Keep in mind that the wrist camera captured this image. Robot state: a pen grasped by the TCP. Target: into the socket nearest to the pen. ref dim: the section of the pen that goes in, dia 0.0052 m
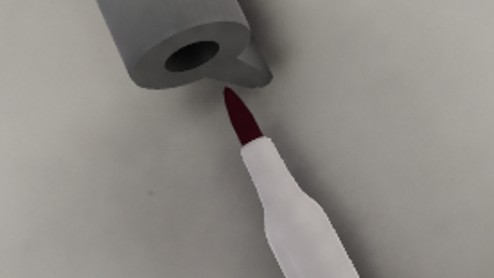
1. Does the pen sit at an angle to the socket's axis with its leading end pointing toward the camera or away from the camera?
toward
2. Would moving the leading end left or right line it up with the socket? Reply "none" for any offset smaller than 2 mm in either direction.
left
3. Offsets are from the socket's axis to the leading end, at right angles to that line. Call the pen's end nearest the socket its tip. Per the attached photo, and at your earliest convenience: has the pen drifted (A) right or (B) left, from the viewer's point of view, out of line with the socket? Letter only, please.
A
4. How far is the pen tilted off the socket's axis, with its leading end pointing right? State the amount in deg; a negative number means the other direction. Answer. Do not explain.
-2
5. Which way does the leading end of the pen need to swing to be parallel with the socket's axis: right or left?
right
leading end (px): (225, 87)
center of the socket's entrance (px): (192, 56)
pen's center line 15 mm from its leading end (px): (273, 180)
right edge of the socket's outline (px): (219, 45)
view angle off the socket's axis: 66 degrees
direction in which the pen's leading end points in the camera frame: [-0.46, -0.88, 0.11]
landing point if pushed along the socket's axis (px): (208, 51)
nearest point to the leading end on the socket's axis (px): (208, 92)
